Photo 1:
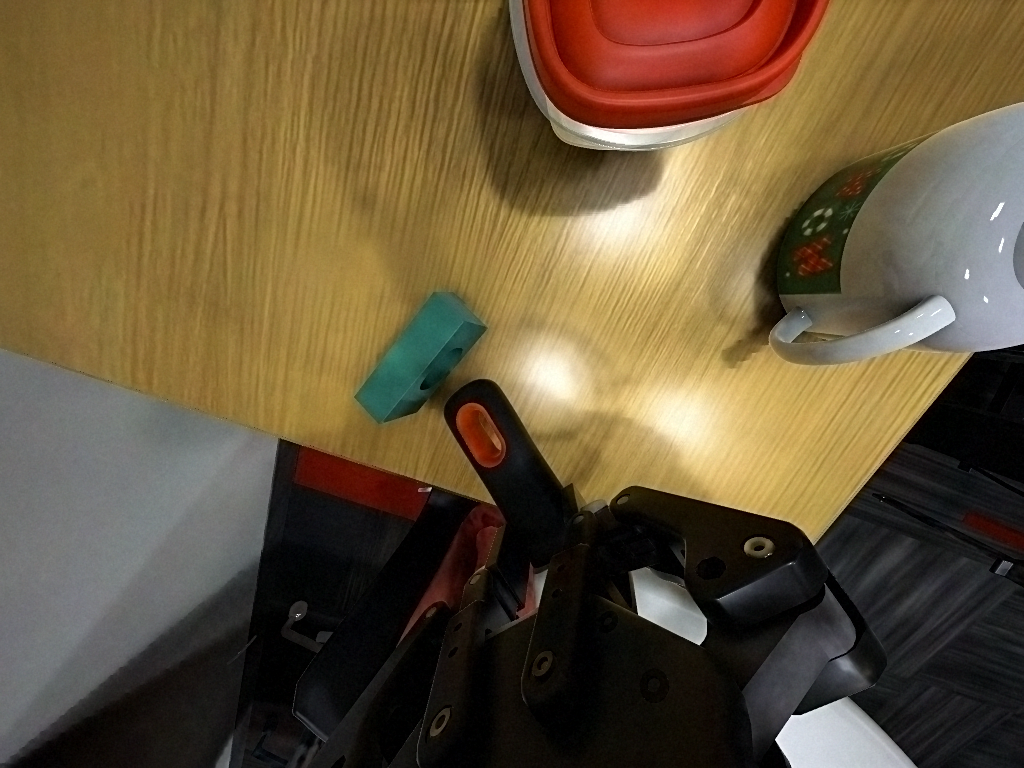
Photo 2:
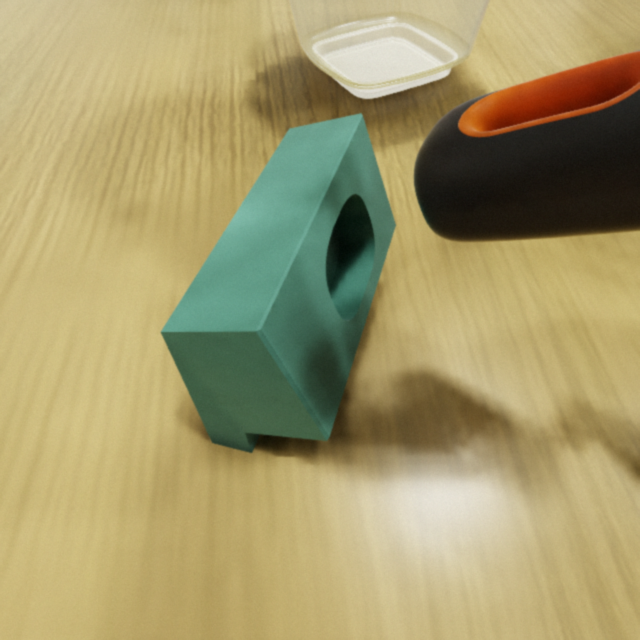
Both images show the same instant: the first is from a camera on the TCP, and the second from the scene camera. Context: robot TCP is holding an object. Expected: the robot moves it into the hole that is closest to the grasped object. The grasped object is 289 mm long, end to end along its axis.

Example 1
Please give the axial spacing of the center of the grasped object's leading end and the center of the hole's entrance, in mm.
23.7 mm
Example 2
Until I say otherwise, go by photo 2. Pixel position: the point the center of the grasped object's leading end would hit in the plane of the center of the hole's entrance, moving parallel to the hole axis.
(339,184)
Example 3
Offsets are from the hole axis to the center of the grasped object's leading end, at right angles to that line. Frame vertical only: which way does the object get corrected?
Toward the bottom
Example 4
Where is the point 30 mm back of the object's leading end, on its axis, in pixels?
(563,156)
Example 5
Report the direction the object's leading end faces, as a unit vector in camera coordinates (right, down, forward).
[-0.80, -0.08, 0.59]
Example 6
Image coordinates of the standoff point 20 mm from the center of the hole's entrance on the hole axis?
(423,249)
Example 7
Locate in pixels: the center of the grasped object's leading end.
(429,170)
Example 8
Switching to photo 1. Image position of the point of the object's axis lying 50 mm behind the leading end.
(509,461)
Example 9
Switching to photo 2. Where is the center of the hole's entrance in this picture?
(352,255)
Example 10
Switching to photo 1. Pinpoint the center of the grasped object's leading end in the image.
(462,388)
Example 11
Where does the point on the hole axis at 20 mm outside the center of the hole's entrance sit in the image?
(462,390)
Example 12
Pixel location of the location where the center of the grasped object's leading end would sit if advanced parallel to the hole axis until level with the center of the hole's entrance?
(435,360)
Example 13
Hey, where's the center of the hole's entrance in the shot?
(441,369)
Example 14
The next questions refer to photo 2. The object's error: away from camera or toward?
Toward the camera.
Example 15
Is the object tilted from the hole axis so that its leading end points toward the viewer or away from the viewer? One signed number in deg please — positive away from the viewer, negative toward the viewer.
10.9
